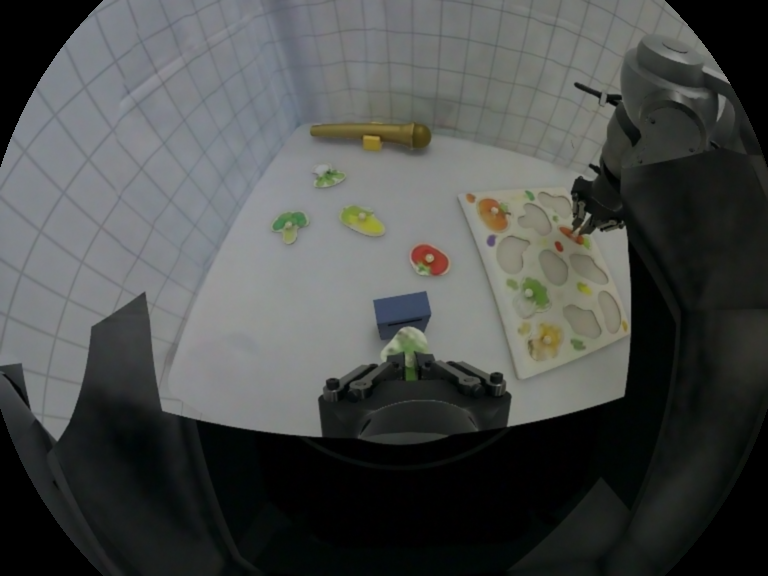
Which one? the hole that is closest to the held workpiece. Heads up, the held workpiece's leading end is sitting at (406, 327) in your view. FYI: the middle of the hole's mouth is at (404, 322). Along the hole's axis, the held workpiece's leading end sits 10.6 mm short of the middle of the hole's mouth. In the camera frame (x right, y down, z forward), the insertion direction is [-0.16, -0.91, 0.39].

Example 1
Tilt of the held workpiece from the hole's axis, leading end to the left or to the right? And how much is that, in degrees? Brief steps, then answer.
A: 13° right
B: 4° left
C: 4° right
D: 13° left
Leading end at (406, 327)
50 mm back along its center line: (411, 374)
If it were straight, that would be at (416, 379)
The difference has a component of 3.7 px to the left
At about 1.13 px/mm, that's 3.7 / 1.13 = 3.3 mm
Its rear end leans asin(3.3 / 50) = 4° that way, so its leading end points to the right
=> C

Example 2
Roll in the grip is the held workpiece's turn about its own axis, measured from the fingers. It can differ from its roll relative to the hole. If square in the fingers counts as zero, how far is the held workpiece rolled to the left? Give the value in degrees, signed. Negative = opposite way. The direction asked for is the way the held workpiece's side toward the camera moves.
8

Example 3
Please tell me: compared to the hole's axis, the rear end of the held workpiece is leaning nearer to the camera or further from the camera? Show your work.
If it were straight, the held workpiece would be seen about 76° from end-on
It's seen about 55° from end-on
Its rear end leans 76 - 55 = 21° nearer to the camera, so its leading end points further from the camera
=> nearer
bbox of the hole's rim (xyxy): [387, 318, 422, 326]
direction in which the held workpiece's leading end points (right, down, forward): [-0.04, -0.72, 0.70]
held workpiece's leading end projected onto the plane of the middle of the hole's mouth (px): (404, 317)
